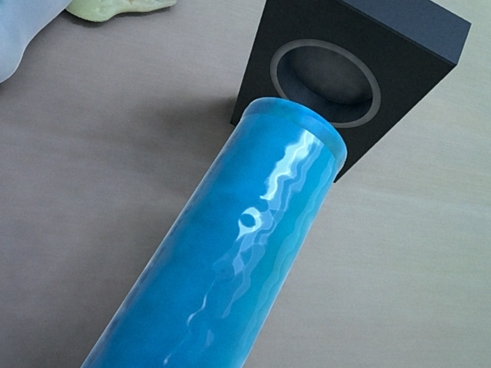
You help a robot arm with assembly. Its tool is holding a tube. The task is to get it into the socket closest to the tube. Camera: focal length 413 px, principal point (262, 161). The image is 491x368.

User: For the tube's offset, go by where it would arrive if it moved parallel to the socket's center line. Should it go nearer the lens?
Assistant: No
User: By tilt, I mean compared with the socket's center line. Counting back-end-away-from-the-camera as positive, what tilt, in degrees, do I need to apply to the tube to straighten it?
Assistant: -3.9 degrees
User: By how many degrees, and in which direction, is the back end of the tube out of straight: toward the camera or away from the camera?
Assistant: 3.9°, away from the camera
